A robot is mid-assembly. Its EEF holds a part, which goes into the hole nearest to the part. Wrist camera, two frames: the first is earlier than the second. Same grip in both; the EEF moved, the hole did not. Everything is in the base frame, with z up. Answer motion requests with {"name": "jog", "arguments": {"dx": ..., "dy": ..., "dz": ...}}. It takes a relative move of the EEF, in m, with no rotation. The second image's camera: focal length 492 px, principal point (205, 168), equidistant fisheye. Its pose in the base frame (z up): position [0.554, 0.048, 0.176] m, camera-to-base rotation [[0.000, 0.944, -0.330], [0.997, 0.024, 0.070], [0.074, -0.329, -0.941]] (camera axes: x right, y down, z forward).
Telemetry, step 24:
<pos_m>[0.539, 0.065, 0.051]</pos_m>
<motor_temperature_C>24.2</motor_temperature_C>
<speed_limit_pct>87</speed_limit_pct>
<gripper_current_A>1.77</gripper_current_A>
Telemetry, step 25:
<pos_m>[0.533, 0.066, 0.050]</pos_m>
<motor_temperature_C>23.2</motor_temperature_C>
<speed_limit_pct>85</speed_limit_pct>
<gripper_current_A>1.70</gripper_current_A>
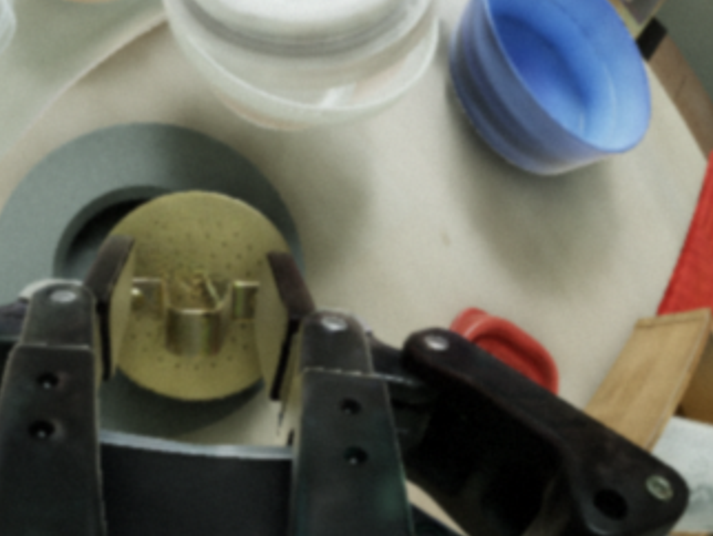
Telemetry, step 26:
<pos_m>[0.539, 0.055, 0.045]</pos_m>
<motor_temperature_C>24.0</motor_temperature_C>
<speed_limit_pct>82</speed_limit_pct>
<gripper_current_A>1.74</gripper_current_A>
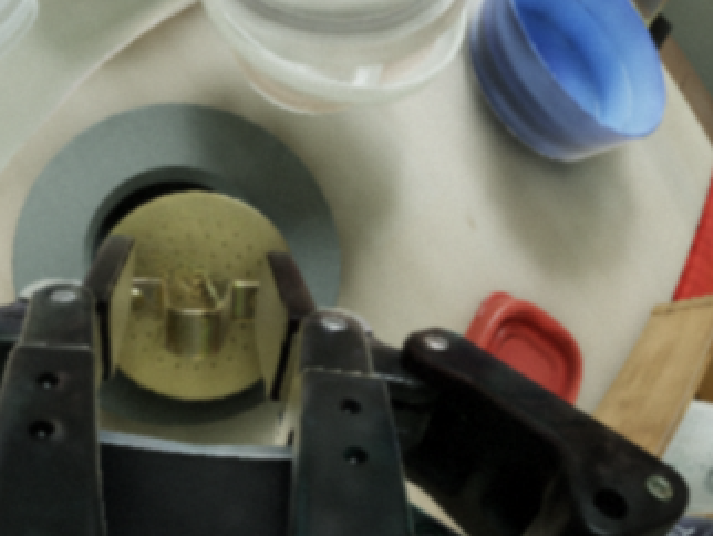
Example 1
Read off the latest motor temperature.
24.0 C
